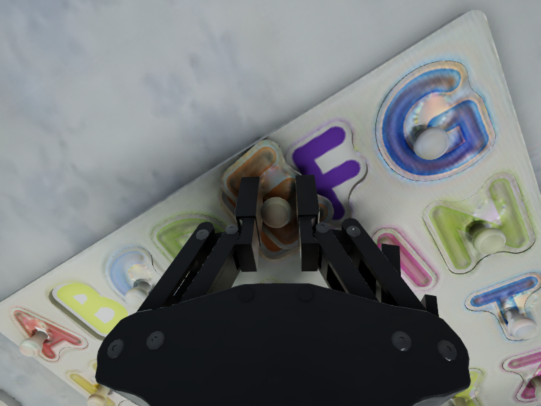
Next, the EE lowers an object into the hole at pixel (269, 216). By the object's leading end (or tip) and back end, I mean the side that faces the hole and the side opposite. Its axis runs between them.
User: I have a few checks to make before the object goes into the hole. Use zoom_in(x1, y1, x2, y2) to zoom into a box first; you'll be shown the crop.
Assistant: zoom_in(130, 50, 380, 300)
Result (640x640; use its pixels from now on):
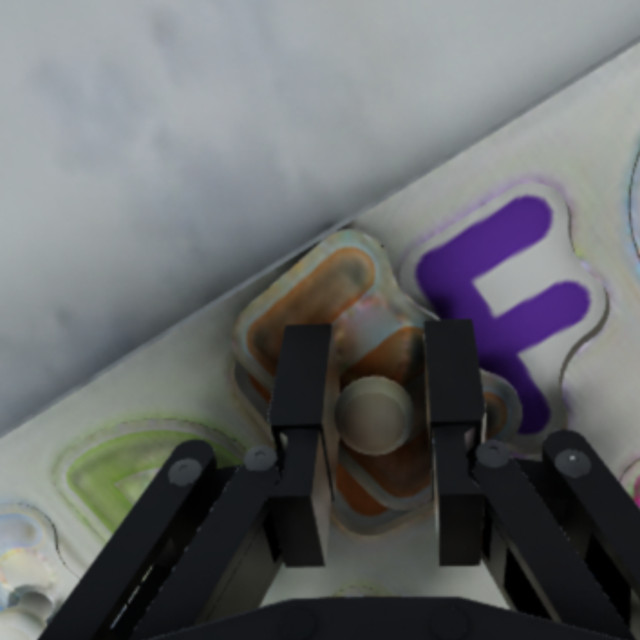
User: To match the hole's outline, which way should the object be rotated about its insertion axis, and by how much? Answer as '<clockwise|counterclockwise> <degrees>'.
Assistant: clockwise 8
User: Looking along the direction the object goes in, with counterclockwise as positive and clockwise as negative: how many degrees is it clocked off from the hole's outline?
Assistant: 8°
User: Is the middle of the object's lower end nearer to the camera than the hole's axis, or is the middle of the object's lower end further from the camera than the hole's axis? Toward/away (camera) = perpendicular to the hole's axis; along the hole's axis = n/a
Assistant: Nearer
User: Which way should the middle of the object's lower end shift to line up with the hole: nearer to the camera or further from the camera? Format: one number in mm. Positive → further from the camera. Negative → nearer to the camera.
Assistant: 14
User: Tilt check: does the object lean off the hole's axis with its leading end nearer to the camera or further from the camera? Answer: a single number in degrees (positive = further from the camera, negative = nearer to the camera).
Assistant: 7
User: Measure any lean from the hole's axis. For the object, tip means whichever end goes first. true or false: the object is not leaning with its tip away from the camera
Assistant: false
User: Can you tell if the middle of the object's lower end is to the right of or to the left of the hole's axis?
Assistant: Right
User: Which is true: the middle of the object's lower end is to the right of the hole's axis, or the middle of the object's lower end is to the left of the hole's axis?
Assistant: Right
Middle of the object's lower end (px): (378, 372)
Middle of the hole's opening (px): (357, 425)
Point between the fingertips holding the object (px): (379, 367)
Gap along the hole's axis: 7 mm
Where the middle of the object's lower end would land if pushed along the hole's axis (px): (380, 356)
